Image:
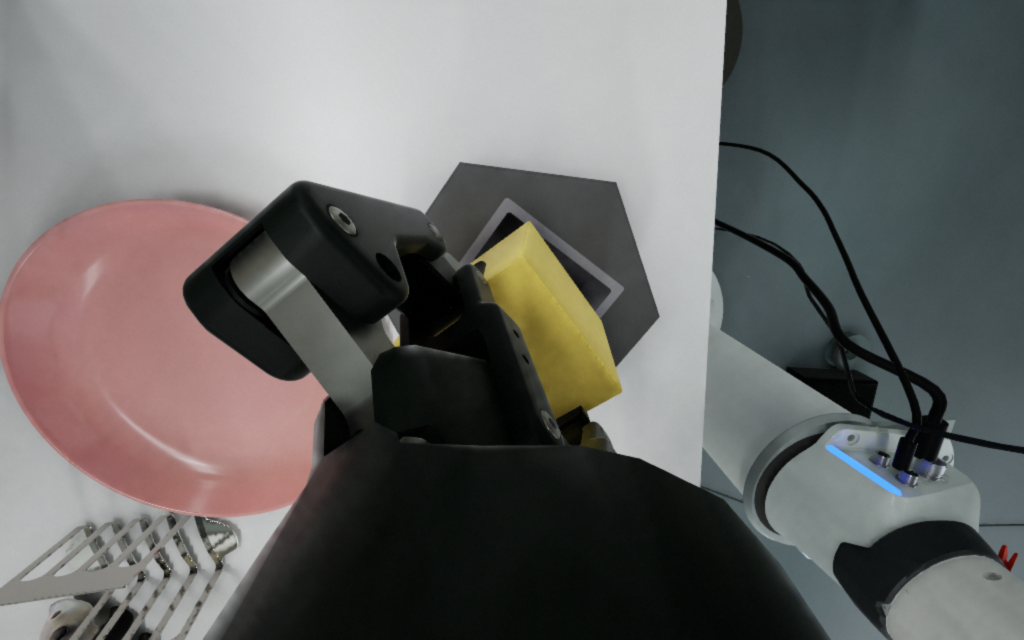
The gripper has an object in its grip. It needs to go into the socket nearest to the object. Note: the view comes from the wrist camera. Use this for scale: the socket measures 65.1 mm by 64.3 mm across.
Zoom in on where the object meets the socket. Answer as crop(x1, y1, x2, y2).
crop(370, 200, 690, 520)
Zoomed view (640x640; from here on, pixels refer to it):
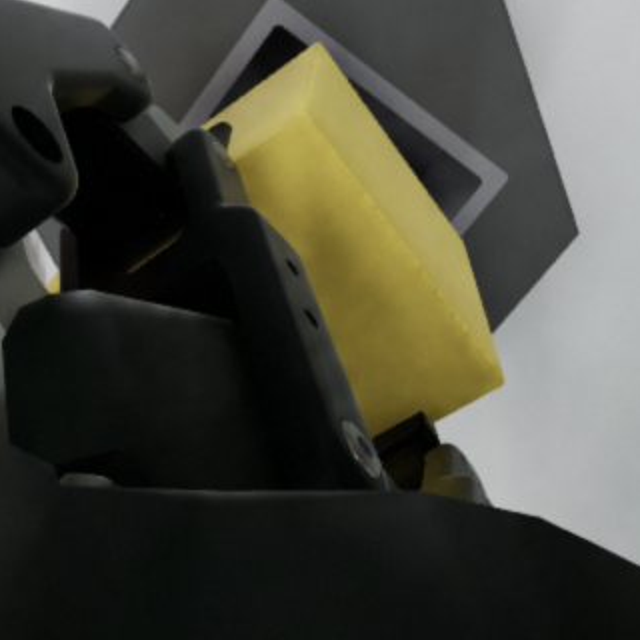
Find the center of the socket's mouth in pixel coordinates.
(304, 208)
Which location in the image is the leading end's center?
(292, 214)
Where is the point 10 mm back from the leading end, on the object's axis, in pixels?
(289, 230)
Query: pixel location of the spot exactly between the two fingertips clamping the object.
(283, 261)
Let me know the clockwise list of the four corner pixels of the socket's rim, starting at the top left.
(277, 22), (484, 180), (328, 370), (122, 236)
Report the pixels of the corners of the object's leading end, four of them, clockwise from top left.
(119, 185), (319, 39), (465, 244), (269, 363)
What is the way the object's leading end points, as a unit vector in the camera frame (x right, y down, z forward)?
[0.07, -0.39, 0.92]
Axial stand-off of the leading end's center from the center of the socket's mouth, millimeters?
8 mm
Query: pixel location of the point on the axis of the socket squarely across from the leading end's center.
(308, 218)
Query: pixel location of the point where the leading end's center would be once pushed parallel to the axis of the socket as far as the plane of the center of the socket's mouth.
(289, 205)
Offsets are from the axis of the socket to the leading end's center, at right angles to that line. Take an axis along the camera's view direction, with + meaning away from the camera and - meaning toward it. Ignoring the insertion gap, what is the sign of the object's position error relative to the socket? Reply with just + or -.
-
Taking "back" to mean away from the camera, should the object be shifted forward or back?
back
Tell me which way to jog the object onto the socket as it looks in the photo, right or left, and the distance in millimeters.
Right, 3 millimeters
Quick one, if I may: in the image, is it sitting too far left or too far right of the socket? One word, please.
left
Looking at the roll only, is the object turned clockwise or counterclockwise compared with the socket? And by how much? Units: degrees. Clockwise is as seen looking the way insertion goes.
16° clockwise
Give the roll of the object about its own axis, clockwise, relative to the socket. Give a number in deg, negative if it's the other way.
16
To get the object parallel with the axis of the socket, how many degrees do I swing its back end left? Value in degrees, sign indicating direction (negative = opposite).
-10
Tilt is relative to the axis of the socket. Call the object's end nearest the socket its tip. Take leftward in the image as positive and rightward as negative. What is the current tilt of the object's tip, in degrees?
-10°
